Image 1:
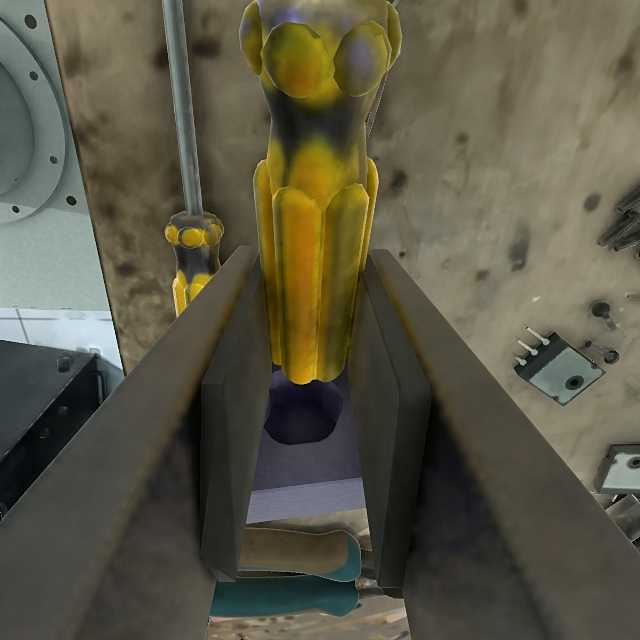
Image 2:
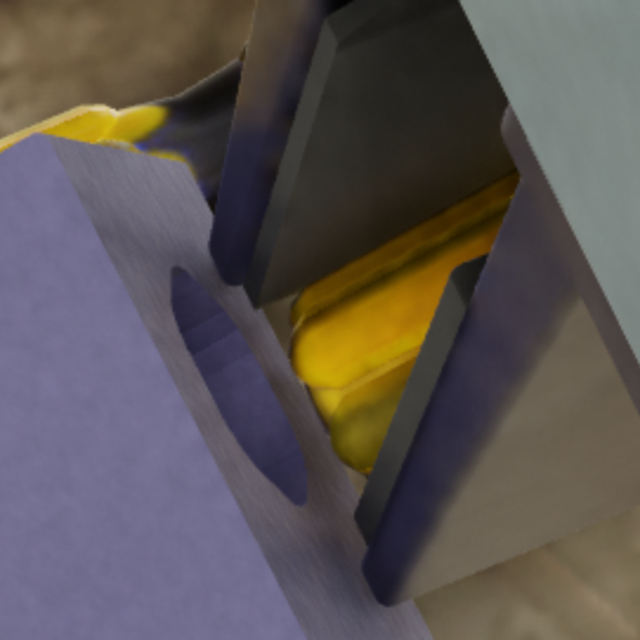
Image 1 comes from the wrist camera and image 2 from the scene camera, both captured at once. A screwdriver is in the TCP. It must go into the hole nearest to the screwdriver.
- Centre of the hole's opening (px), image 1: (299, 403)
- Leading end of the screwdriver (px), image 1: (310, 357)
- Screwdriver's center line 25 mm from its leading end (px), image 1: (312, 281)
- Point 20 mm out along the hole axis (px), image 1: (298, 350)
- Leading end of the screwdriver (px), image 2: (328, 414)
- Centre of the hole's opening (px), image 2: (239, 386)
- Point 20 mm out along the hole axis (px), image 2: (479, 252)
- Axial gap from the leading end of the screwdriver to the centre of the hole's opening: 2.8 mm
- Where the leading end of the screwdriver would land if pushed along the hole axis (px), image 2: (296, 432)
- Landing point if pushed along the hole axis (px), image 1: (310, 363)
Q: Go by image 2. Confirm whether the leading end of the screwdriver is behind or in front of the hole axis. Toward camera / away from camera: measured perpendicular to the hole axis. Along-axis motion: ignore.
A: Behind
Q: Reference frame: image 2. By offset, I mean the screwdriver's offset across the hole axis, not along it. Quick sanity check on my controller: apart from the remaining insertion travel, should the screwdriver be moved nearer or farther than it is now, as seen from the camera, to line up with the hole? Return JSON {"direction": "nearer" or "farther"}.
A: {"direction": "nearer"}
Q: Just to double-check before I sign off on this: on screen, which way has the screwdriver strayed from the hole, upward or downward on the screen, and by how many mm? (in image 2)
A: Downward, 5.0 mm
